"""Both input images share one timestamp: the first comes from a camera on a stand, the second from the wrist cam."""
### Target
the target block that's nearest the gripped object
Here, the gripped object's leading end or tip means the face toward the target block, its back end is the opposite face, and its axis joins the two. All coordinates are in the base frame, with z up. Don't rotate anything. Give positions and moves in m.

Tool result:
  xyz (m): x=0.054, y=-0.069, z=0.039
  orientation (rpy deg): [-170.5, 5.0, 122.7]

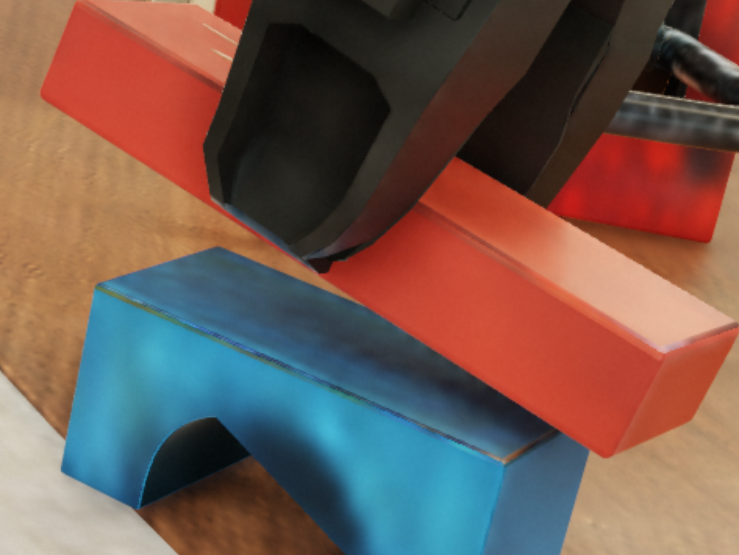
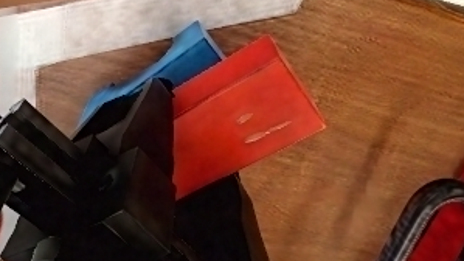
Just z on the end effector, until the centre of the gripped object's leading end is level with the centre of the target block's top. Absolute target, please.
x=0.054, y=-0.069, z=0.029
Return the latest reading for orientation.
[-170.5, 5.0, 122.7]
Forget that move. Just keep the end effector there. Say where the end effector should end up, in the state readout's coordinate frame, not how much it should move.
x=0.054, y=-0.069, z=0.039
